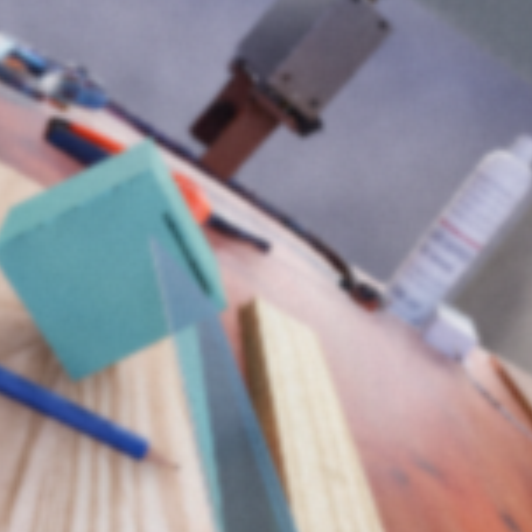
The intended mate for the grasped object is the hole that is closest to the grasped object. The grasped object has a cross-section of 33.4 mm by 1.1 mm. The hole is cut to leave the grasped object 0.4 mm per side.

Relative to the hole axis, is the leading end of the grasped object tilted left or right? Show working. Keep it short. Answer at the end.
Leading end at (182, 271)
50 mm back along its center line: (203, 342)
If it were straight, that would be at (190, 345)
The difference has a component of 13.3 px right
At about 3.83 px/mm, that's 13.3 / 3.83 = 3.5 mm
Its tail end leans asin(3.5 / 50) = 4° that way, so its leading end points left
Final answer: Left

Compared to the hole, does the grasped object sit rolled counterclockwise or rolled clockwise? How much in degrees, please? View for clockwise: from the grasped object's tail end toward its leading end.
12° counterclockwise

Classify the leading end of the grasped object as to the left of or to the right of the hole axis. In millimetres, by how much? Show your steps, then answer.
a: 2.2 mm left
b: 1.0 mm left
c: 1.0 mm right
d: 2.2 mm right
Leading end at (182, 271), hole at (187, 254)
Gap along the axis ≈ 14.8 mm
Pushed straight in, it lands at (180, 254)
Its miss has a component of 6.6 px left
Scale that way ≈ 2.97 px/mm
Offset = 6.6 / 2.97 = 2.2 mm
Final answer: a

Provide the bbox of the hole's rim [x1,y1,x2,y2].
[161, 211, 211, 296]

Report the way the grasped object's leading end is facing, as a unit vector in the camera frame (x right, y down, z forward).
[-0.16, -0.34, 0.93]

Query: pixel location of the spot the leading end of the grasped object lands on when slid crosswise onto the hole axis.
(189, 271)
